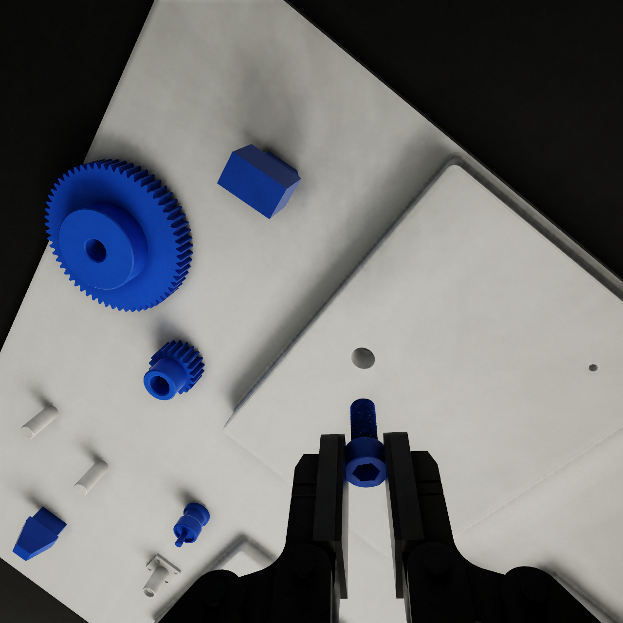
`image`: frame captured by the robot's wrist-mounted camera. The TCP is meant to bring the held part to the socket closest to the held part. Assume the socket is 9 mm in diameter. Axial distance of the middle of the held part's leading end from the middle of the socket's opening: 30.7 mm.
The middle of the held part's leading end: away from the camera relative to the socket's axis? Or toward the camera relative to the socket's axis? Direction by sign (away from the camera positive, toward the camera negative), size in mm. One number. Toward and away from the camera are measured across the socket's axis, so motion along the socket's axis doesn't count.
-1.6
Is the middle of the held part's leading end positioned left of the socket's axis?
no
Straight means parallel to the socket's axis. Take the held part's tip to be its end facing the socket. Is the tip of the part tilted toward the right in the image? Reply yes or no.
no
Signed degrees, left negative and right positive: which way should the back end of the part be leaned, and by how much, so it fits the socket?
-14°
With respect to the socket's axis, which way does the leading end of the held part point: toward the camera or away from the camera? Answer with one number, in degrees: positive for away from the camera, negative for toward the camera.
-1
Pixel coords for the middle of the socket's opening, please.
[362, 358]
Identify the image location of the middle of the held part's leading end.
[362, 407]
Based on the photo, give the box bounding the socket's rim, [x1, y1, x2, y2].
[351, 347, 374, 368]
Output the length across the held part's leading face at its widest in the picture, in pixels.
25
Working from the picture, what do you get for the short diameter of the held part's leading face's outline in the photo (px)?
19
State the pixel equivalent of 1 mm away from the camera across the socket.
2.2
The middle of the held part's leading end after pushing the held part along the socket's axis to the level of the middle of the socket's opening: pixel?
[378, 360]
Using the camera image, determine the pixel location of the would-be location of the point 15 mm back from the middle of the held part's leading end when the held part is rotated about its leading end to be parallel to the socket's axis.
[353, 435]
